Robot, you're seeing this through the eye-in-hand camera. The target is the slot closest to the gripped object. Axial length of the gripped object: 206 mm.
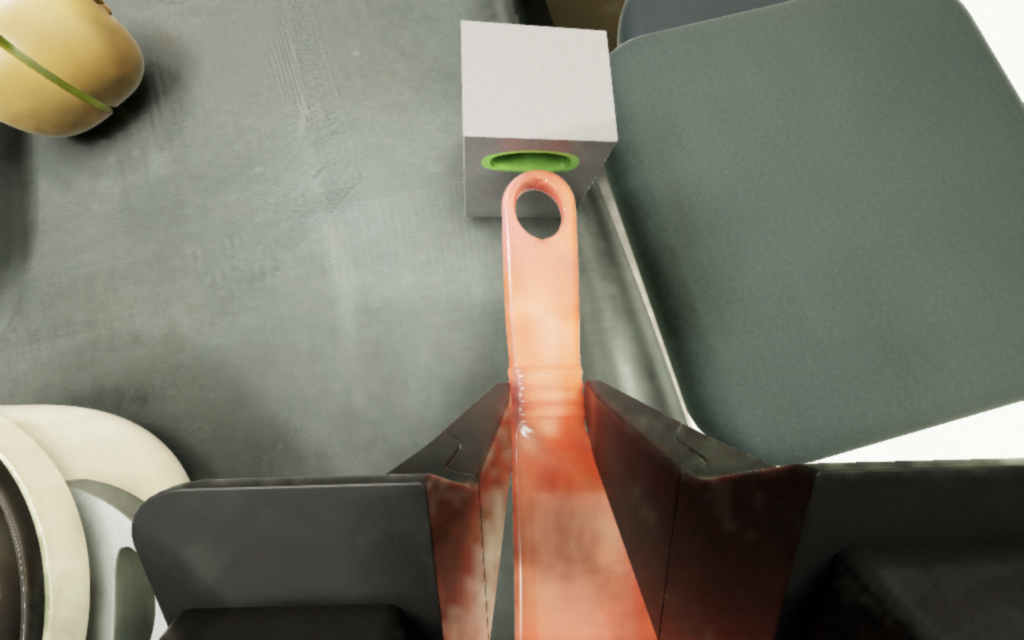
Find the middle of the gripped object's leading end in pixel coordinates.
[537, 174]
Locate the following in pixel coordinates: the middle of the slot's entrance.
[530, 162]
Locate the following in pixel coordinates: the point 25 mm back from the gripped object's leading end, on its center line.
[542, 244]
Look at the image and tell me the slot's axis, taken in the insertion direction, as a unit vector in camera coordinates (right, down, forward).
[-0.04, -0.98, 0.19]
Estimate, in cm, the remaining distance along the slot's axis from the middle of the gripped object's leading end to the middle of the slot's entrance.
0.21 cm
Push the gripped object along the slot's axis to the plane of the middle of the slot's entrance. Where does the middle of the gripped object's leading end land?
[536, 168]
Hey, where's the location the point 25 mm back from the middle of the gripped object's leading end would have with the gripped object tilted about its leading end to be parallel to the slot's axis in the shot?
[541, 245]
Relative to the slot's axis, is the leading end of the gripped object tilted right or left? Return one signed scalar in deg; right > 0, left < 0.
-1
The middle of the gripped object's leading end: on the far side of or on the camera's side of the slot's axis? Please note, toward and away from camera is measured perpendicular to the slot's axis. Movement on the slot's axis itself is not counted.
far side
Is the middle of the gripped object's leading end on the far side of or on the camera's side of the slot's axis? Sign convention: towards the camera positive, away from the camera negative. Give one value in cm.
-0.38
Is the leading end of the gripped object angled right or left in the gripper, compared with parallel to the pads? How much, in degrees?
1° left
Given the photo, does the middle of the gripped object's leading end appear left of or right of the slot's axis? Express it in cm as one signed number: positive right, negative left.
0.18
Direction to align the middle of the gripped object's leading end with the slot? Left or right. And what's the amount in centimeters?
0.18 cm left
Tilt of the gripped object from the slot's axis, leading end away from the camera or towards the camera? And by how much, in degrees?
2° away
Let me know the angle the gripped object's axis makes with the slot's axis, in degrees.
2
